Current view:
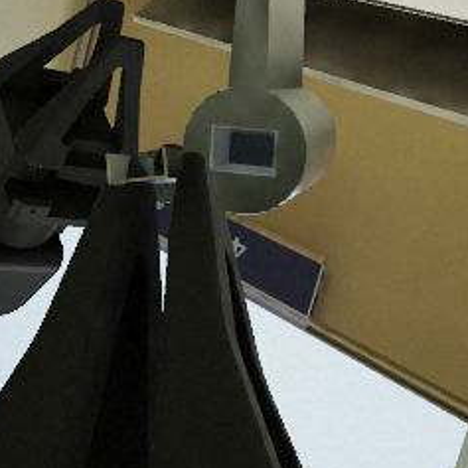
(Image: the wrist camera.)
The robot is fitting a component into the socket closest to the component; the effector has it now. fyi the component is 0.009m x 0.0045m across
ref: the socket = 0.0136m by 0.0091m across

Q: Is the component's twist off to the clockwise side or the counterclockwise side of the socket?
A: counterclockwise
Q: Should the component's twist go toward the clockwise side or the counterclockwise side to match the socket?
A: clockwise
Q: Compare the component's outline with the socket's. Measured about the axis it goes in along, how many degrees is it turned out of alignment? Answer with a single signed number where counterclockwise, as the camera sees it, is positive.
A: +11 degrees
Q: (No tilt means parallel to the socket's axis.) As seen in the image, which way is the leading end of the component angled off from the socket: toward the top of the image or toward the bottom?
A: bottom
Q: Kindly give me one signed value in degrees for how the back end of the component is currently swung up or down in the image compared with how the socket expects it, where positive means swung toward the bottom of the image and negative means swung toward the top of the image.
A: -5°
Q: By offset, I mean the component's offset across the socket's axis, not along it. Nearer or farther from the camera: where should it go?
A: nearer
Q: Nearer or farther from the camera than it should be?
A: farther
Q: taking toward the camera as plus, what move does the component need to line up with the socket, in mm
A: +1.7 mm
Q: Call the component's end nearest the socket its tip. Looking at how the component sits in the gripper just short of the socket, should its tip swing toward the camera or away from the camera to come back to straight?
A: Its tip should swing 10° toward the camera.
